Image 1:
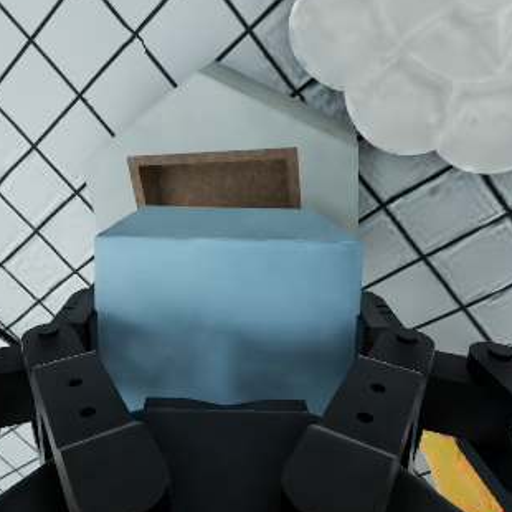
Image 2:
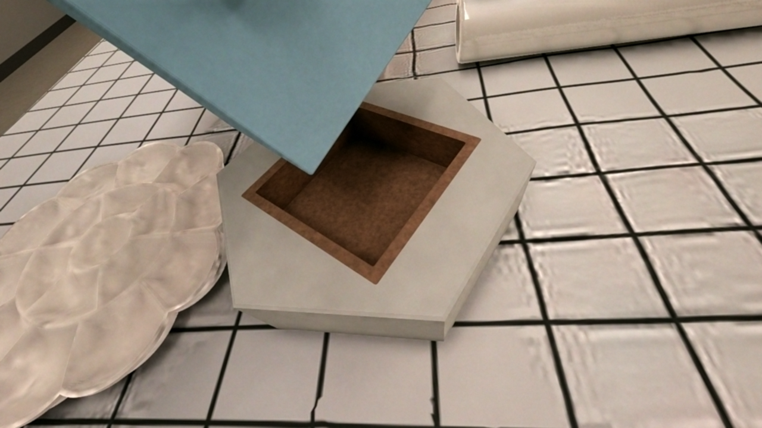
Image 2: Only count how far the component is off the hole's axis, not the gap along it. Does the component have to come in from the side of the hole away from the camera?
Yes
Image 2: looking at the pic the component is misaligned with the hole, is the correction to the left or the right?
to the right
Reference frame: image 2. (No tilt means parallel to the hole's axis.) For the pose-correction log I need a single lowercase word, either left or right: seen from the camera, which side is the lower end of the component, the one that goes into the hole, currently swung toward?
right
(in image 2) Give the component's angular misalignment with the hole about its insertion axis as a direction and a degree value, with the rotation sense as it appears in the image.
clockwise 6 deg
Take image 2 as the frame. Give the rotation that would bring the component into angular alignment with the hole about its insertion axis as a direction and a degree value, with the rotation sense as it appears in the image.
anticlockwise 6 deg
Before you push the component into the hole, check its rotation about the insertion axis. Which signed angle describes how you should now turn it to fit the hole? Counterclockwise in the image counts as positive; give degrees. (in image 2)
+6°
